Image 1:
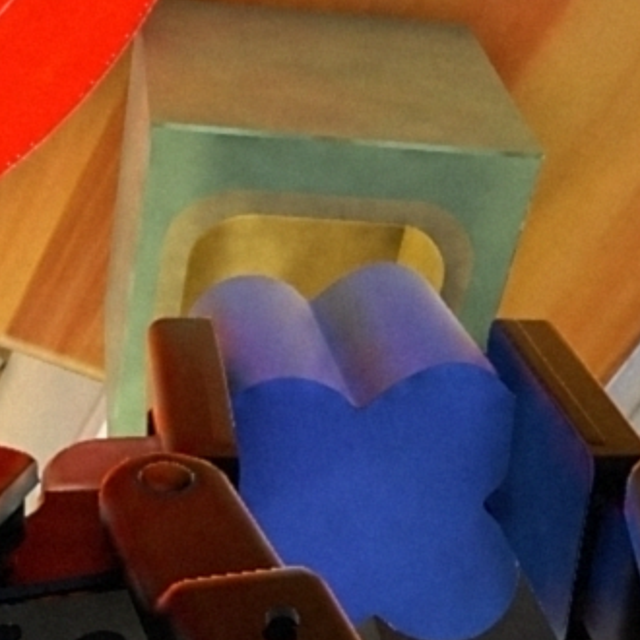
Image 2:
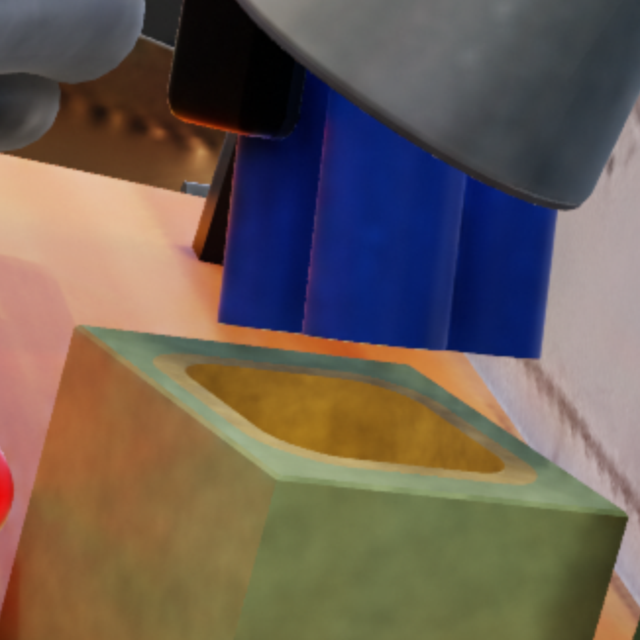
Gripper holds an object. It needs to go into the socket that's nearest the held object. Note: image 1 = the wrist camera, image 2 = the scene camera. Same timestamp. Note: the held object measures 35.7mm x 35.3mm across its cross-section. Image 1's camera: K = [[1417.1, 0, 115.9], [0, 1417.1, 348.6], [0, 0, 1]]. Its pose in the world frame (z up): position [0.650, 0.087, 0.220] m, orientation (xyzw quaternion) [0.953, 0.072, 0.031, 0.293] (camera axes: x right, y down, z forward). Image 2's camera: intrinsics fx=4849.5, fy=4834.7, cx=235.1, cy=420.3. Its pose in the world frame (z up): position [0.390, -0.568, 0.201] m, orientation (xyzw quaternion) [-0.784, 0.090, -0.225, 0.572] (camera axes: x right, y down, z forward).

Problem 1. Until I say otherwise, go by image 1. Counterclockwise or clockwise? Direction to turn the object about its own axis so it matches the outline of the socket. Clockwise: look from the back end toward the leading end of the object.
Clockwise

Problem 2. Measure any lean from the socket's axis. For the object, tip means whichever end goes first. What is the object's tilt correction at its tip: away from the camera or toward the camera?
The tip needs 14° toward the camera.

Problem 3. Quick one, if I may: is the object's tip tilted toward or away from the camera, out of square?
Away

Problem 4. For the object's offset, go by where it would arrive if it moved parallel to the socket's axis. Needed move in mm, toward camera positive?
2.2 mm

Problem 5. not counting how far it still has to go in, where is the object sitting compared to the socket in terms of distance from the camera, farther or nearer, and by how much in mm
farther, 2.2 mm

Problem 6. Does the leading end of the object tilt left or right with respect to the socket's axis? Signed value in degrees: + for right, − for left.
-4

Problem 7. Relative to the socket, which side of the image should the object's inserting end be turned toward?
Right

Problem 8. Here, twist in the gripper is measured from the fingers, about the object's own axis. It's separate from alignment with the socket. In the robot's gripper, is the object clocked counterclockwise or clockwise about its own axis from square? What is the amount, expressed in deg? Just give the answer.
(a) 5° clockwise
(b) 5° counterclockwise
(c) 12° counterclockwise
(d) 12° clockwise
b
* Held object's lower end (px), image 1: (315, 389)
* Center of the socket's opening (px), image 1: (303, 330)
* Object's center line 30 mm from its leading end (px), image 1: (352, 480)
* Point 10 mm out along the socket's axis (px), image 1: (312, 369)
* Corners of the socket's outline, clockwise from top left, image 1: (194, 208), (456, 228), (401, 438), (163, 422)
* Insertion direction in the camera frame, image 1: [-0.02, -0.56, 0.83]
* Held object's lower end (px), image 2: (378, 341)
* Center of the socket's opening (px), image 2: (344, 417)
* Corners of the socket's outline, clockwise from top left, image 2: (163, 357), (394, 385), (529, 478), (290, 452)
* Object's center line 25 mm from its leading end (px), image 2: (399, 153)
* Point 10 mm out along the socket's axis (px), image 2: (364, 347)
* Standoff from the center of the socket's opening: 11.6 mm
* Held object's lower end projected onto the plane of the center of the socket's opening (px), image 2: (356, 423)
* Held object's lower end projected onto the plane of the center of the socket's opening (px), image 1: (305, 342)

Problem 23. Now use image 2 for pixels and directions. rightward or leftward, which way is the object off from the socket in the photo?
rightward

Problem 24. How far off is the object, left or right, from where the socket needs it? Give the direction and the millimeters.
1.6 mm right
